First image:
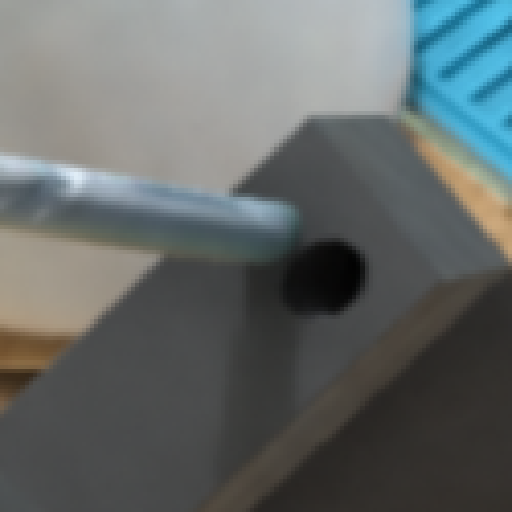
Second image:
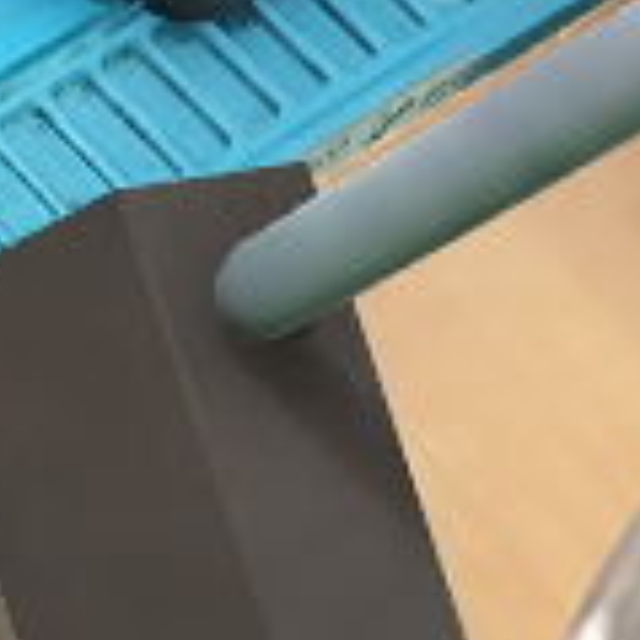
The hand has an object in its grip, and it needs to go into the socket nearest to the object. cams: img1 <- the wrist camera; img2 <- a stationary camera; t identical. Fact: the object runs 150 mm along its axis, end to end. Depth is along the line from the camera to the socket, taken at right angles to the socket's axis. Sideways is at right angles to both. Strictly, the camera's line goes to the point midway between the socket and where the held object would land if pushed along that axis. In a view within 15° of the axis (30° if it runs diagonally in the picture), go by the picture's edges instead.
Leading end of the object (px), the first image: (278, 235)
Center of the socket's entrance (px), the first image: (323, 279)
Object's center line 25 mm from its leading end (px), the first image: (174, 217)
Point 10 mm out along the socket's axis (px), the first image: (284, 287)
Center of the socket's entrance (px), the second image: (280, 290)
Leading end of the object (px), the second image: (233, 306)
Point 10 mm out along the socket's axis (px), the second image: (391, 239)
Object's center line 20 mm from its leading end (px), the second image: (444, 176)
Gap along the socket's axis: 0.4 mm
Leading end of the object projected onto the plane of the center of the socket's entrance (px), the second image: (229, 309)
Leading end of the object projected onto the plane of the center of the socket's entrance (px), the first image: (279, 234)
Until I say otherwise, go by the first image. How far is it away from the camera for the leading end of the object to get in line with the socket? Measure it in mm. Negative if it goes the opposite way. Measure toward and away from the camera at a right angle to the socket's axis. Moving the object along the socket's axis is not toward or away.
-3.1
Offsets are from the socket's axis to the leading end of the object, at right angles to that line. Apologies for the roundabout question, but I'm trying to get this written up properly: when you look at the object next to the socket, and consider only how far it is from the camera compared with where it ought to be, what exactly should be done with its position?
Move it closer to the camera
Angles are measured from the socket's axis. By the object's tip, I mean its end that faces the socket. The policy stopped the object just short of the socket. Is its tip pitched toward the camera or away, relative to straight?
Its tip is pitched away from the camera.
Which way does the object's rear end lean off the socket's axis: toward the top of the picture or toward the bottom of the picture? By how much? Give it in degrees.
5.5° up
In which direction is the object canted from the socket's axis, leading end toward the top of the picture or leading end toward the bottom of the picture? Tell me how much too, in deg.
5.5° down
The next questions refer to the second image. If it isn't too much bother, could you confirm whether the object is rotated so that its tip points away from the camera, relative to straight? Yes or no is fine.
Yes
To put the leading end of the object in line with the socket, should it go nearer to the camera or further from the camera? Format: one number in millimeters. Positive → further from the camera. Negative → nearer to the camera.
+5.2
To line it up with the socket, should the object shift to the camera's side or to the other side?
the other side
